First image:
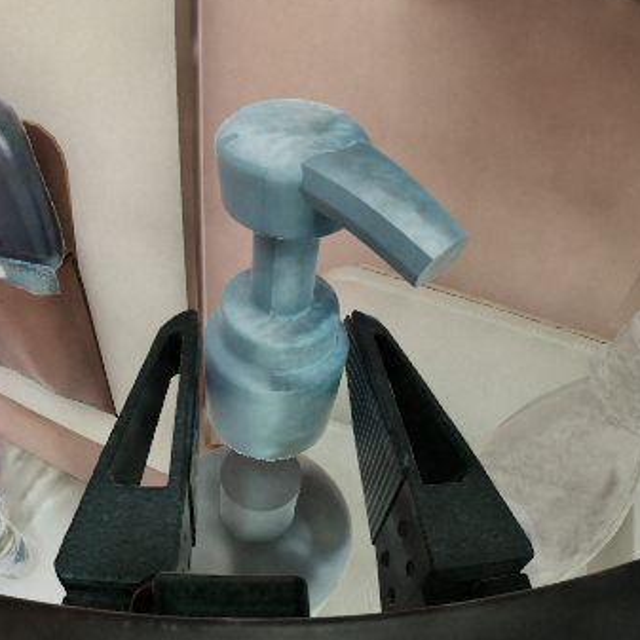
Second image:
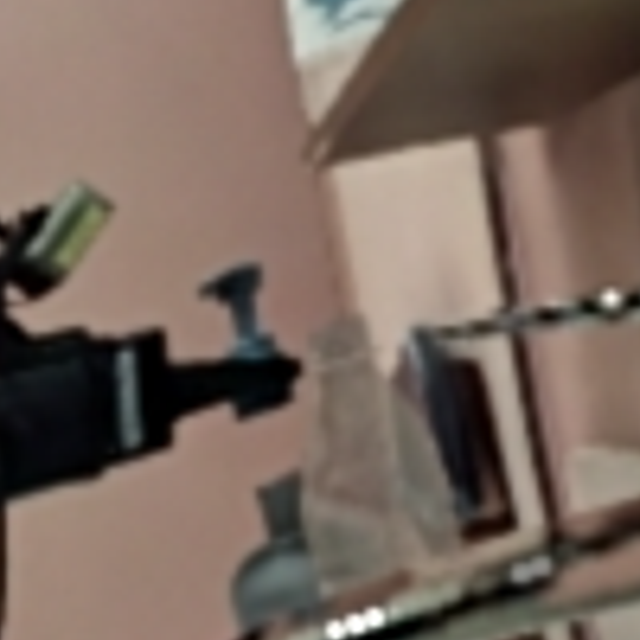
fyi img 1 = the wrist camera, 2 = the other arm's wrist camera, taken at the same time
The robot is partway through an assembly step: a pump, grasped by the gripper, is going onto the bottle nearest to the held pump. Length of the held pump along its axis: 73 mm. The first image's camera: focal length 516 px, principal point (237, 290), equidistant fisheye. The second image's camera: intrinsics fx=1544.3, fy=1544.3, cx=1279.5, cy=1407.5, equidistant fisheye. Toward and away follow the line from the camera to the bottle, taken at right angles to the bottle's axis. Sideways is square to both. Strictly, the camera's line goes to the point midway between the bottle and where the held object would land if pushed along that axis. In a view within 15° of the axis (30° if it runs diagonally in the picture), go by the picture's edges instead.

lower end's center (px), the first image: (269, 407)
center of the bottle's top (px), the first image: (261, 474)
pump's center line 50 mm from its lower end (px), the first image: (286, 237)
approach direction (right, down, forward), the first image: [-0.02, 0.73, 0.68]
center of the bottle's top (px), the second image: (278, 478)
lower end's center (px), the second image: (266, 412)
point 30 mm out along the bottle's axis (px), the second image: (263, 418)
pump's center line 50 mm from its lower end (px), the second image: (243, 311)
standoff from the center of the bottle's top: 32 mm
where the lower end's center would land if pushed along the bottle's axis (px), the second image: (281, 476)
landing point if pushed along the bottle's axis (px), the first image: (261, 469)
